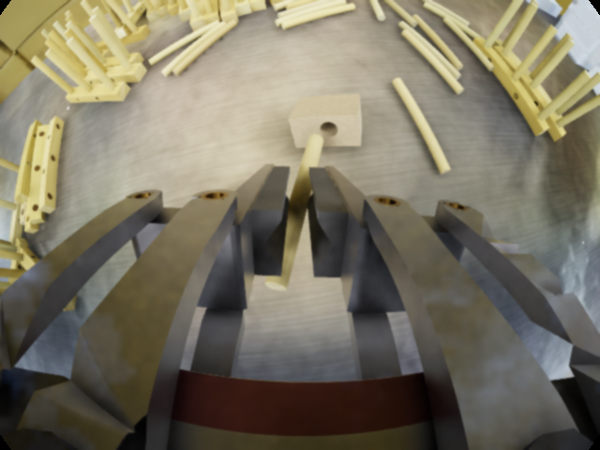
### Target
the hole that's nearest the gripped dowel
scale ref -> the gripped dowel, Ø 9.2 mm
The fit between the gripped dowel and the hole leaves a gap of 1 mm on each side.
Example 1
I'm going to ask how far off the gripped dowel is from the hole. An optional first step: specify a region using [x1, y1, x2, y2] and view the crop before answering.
[260, 110, 360, 210]
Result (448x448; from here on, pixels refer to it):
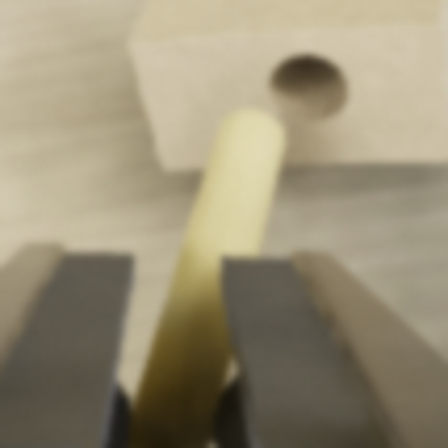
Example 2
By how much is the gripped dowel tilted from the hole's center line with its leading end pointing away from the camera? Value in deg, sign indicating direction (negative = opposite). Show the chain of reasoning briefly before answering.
If it were straight, the gripped dowel would be seen about 36° from end-on
It's seen about 39° from end-on
Its back end leans 39 - 36 = 3° away from the camera, so its leading end points toward the camera
=> -3
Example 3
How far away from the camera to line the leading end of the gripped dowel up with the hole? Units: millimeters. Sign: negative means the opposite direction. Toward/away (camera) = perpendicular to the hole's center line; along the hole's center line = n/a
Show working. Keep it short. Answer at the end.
Leading end at (252, 134), hole at (309, 88)
Gap along the axis ≈ 9.4 mm
Pushed straight in, it lands at (262, 98)
Its miss has a component of 21.0 px away from the camera
Scale that way ≈ 5.77 px/mm
Offset = 21.0 / 5.77 = 3.6 mm
=> -3.6
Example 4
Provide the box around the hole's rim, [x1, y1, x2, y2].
[270, 55, 348, 120]
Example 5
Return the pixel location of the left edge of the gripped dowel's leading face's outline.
(219, 126)
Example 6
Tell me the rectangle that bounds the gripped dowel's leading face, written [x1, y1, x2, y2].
[218, 107, 286, 160]
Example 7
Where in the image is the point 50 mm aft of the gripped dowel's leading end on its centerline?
(173, 418)
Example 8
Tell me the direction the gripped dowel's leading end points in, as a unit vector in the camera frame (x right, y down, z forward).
[0.21, -0.83, 0.52]
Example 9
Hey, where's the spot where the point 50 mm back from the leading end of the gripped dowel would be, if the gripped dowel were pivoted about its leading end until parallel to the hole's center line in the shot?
(178, 400)
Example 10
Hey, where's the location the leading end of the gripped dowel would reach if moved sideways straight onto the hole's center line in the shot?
(301, 124)
